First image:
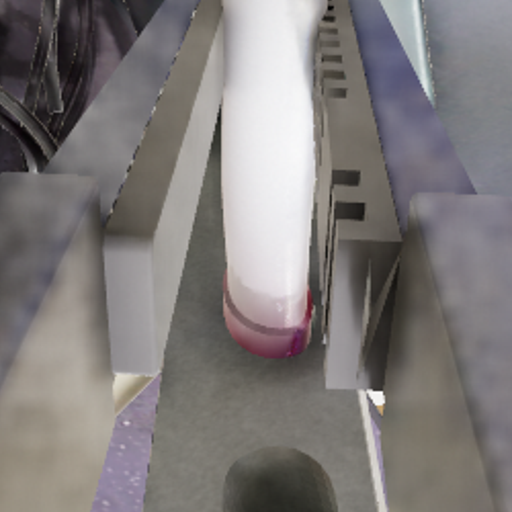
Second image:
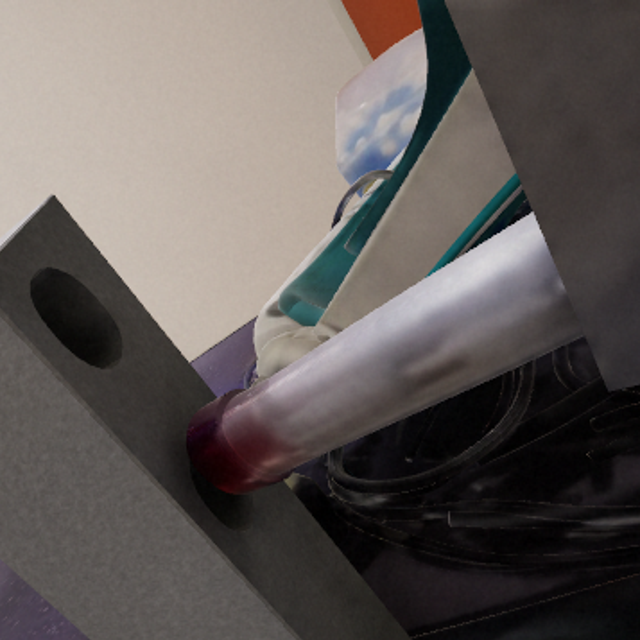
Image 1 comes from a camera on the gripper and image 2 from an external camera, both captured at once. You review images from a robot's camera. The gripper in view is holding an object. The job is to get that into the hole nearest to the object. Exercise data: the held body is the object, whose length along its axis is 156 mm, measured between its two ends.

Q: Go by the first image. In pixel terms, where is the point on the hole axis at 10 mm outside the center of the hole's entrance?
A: (259, 271)
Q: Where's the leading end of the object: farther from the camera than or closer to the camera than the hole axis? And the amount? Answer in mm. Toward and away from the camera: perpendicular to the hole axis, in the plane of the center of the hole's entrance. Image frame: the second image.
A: 2.9 mm closer
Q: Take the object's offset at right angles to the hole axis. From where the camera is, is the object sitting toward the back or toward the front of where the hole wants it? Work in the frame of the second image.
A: front
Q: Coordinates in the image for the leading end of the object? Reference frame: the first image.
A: (267, 318)
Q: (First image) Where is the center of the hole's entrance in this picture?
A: (271, 314)
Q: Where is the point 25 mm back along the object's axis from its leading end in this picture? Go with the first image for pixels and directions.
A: (271, 213)
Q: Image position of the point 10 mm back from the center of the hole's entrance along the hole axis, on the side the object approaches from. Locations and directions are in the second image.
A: (280, 460)
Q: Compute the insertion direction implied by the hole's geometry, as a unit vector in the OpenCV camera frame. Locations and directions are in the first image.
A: [0.22, 0.88, 0.42]
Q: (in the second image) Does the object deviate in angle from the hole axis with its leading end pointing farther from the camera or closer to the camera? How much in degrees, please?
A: 17° farther
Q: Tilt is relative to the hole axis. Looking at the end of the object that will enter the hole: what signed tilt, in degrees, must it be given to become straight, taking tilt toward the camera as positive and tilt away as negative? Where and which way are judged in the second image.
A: 17°
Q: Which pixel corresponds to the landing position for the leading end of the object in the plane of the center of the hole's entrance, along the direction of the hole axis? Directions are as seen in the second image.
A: (203, 462)
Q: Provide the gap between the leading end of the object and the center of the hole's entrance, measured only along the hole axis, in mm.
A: 4.3
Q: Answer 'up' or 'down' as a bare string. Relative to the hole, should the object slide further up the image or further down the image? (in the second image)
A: down
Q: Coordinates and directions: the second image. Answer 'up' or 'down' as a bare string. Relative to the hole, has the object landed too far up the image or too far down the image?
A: up
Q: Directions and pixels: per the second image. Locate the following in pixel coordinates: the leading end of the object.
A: (227, 450)
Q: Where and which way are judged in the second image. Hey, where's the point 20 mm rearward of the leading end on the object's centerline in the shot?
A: (336, 394)
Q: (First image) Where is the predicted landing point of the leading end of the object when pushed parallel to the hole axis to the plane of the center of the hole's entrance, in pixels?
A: (272, 337)
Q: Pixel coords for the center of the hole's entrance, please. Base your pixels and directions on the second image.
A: (223, 485)
